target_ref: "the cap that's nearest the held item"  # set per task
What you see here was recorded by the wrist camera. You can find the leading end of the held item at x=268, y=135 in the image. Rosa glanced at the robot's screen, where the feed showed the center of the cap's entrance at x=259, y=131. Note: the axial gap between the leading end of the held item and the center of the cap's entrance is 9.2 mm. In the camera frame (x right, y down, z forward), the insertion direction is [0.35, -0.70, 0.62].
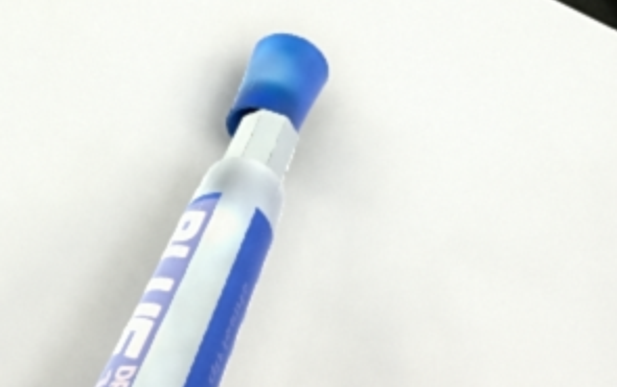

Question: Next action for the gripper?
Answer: Tilt the held item's tail end 11° further from the camera, pivoting on its leading end. Shift the held item 2 mm to the left and 10 mm further from the camera. Then push it straight in.
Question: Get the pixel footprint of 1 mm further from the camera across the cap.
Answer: 3.0
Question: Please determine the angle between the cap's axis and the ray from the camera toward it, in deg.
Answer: 48
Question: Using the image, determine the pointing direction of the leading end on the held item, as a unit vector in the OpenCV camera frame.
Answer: [0.29, -0.58, 0.76]
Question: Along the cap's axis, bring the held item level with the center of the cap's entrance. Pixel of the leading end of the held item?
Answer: x=281, y=106
